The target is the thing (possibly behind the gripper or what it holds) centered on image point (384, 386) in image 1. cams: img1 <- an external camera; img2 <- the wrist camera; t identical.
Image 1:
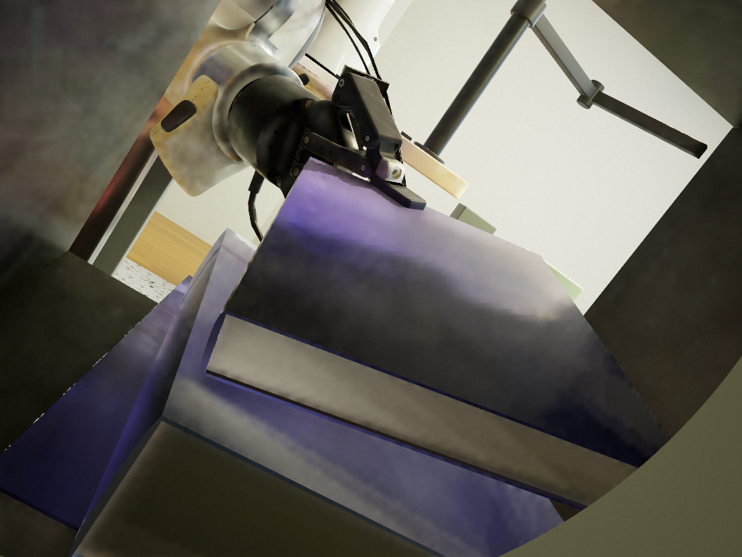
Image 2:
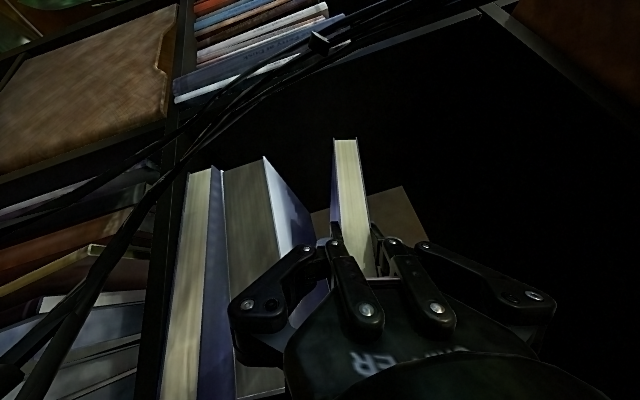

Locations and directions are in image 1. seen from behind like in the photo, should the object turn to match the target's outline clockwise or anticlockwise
anticlockwise
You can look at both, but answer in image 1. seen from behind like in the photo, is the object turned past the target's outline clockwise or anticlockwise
clockwise
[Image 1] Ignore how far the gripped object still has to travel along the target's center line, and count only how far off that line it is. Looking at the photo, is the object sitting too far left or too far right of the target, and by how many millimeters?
Too far left, 6.9 mm
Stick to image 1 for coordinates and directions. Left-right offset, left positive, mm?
6.9 mm
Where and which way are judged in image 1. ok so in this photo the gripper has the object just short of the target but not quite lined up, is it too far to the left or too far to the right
too far to the left
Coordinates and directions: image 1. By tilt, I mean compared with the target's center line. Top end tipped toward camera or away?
toward
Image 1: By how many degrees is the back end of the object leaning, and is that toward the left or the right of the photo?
8.8°, toward the left.
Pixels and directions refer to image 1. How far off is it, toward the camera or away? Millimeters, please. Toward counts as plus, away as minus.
-14.6 mm
